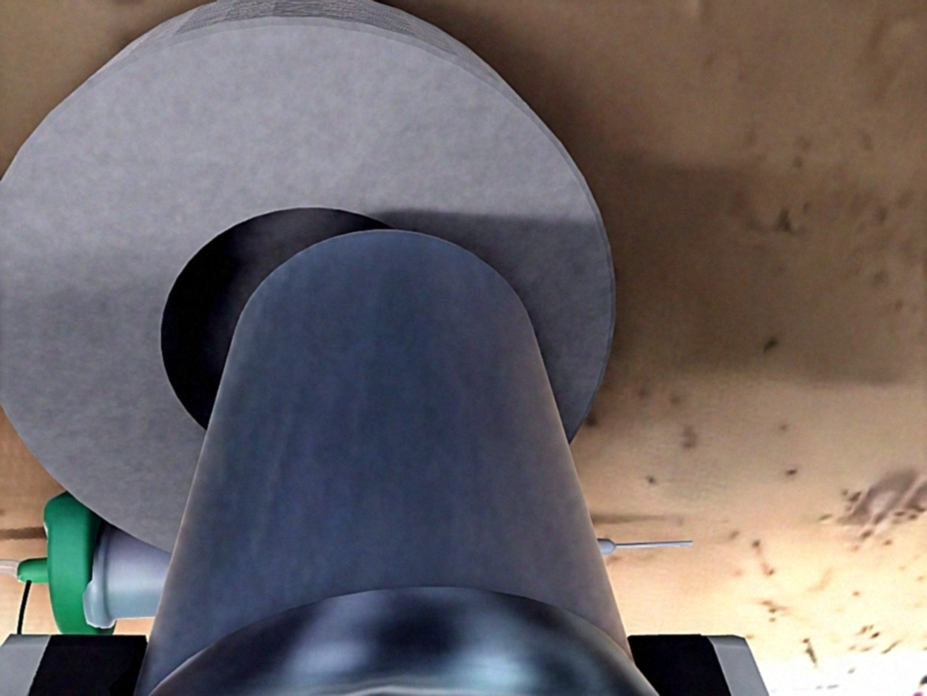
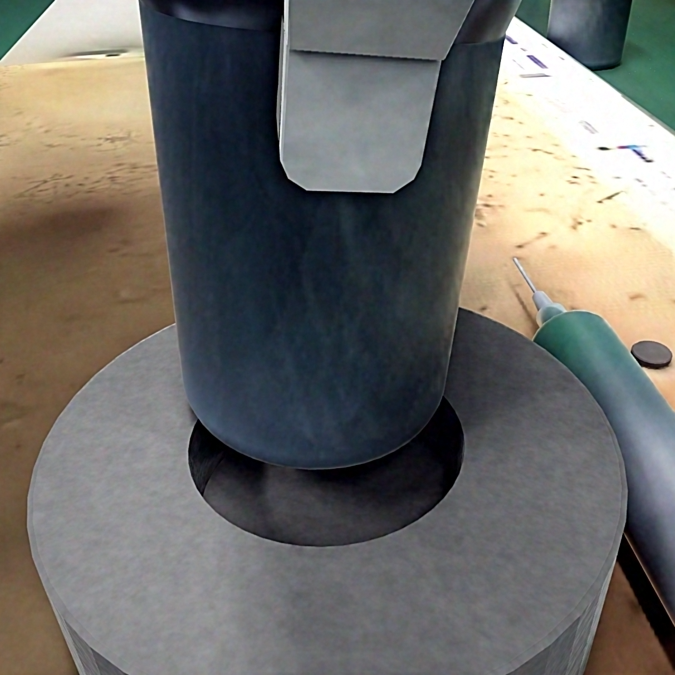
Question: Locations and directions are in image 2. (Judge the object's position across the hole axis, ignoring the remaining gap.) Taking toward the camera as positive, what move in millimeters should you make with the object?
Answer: 13.7 mm
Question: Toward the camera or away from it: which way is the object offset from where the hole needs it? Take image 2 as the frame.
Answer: Away
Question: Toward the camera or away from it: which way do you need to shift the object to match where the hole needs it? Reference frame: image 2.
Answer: Toward
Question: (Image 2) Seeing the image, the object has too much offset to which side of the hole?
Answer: The left
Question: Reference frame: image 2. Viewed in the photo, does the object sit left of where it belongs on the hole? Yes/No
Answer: Yes
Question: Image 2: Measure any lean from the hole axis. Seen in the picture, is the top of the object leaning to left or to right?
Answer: right
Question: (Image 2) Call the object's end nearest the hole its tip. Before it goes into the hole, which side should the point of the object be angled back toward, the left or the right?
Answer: It should be angled back toward the right.
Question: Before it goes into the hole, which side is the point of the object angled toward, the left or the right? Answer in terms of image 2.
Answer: It's angled toward the left.
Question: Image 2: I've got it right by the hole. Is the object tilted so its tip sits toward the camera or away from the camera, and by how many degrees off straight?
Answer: Tip away from the camera, 3.2°
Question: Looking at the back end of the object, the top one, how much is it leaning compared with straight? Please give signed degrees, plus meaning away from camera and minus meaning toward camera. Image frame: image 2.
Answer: -3.2°
